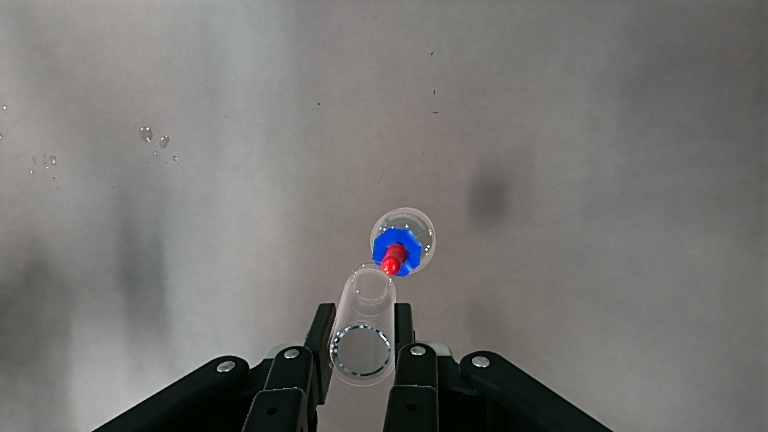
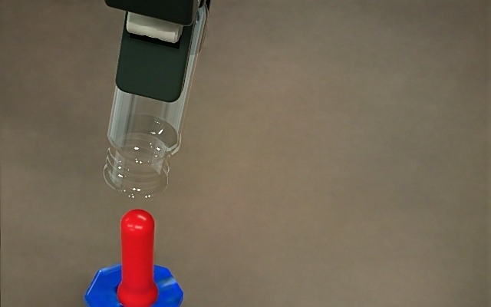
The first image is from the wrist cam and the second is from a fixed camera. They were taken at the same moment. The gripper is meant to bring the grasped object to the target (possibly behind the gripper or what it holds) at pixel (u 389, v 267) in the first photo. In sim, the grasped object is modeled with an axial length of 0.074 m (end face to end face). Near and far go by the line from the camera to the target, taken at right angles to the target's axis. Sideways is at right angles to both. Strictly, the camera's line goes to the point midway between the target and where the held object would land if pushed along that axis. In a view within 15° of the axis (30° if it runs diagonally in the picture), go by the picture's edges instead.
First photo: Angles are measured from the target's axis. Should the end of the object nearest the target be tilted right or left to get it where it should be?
right
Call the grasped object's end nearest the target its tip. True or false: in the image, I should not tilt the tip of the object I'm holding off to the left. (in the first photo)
True
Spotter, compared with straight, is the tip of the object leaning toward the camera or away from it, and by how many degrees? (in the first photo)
Toward the camera, 3°
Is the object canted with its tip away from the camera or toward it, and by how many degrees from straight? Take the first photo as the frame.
Tip toward the camera, 3°
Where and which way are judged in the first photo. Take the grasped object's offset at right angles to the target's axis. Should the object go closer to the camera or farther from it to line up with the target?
Closer
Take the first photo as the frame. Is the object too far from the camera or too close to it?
Too far from the camera, by 4.8 mm.
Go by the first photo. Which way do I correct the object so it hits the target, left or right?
right
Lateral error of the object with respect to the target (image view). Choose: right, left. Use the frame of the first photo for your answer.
Left
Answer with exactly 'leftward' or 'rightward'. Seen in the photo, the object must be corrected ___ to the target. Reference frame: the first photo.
rightward
